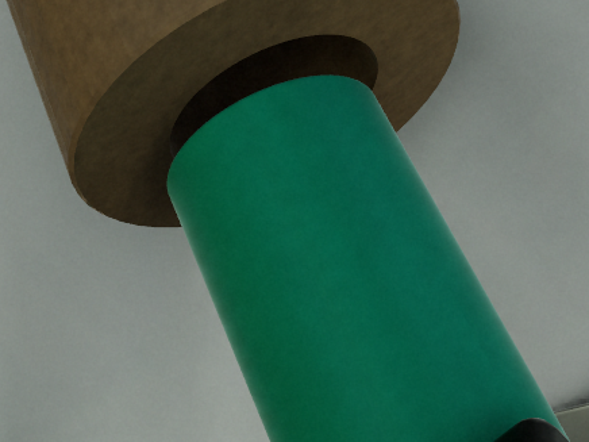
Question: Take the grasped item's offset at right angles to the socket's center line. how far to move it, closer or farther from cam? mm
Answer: farther, 2.2 mm

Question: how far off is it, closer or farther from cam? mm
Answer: closer, 2.2 mm

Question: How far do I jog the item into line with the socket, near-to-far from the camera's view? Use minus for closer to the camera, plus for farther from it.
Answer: +2.2 mm

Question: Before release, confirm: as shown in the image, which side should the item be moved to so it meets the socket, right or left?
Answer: Right
